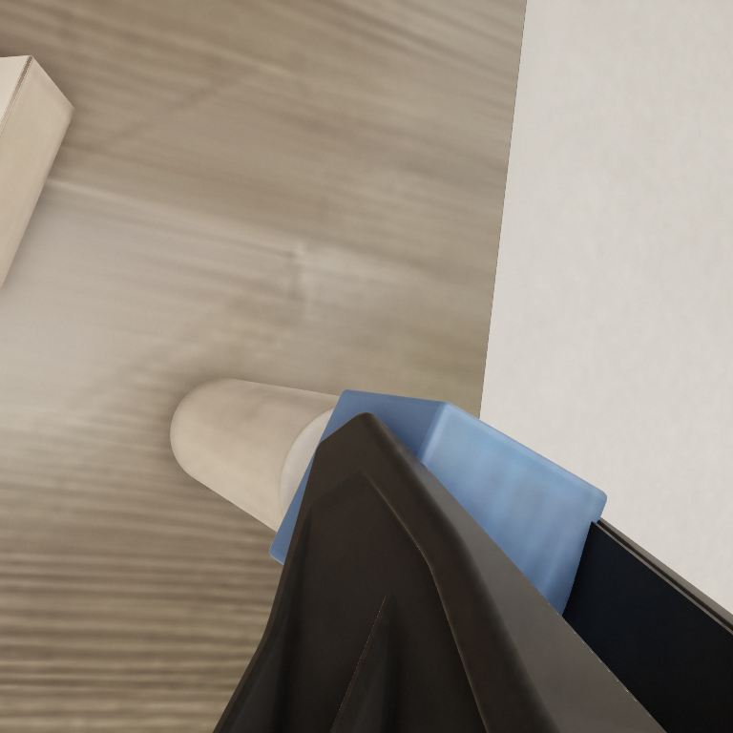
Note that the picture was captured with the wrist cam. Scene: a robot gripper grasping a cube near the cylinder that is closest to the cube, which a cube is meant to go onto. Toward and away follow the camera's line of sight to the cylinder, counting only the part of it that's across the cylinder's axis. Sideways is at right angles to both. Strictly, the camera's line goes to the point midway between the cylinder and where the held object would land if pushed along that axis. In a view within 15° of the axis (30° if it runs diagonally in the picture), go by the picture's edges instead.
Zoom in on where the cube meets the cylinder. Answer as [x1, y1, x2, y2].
[180, 320, 580, 720]
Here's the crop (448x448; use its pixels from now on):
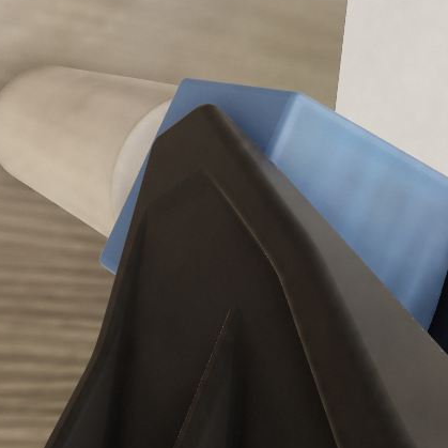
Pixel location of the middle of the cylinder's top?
(202, 184)
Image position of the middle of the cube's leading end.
(227, 208)
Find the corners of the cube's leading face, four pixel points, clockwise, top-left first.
(182, 74), (342, 161), (269, 335), (94, 262)
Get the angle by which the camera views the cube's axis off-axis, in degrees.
30
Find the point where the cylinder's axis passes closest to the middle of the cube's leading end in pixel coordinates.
(255, 204)
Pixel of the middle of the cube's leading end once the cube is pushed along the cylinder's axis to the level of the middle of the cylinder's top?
(176, 188)
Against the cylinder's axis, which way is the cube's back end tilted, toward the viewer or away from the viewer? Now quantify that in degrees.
1° away
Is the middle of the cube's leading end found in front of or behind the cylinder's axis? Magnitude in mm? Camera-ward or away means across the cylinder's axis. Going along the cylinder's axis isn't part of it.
4.0 mm in front
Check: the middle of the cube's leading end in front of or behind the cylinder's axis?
In front
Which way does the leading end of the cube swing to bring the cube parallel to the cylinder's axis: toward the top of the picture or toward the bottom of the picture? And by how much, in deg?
1° up
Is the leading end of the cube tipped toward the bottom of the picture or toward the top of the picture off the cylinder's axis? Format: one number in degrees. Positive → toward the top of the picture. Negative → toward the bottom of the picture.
-1
